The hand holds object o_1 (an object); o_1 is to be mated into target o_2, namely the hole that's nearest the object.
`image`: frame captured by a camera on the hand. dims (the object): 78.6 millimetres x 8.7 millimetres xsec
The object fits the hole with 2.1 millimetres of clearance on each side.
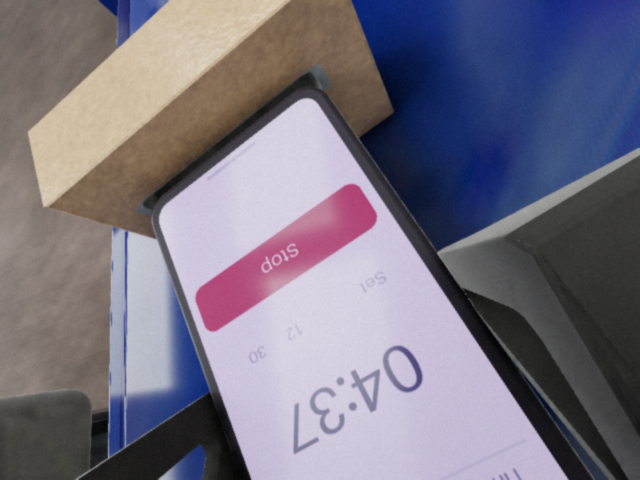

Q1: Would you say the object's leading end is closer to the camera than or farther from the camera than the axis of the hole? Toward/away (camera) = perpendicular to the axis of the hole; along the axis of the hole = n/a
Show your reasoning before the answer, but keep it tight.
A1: Leading end at [230, 149], hole at [230, 148]
Gap along the axis ≈ 5.6 mm
Pushed straight in, it lands at [224, 138]
Its miss has a component of 11.6 px closer to the camera
Scale that way ≈ 1.86 px/mm
Offset = 11.6 / 1.86 = 6.2 mm
So: Closer

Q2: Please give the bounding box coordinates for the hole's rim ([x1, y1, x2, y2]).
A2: [139, 69, 324, 214]

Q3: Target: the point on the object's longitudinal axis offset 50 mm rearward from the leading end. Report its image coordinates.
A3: [287, 264]

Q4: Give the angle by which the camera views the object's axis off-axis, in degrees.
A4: 50°

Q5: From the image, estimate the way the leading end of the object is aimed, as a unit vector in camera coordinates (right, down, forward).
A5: [-0.45, -0.81, 0.39]

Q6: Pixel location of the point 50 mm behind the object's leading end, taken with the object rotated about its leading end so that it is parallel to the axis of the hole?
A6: [287, 264]

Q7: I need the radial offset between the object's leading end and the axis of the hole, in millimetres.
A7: 6.3 mm
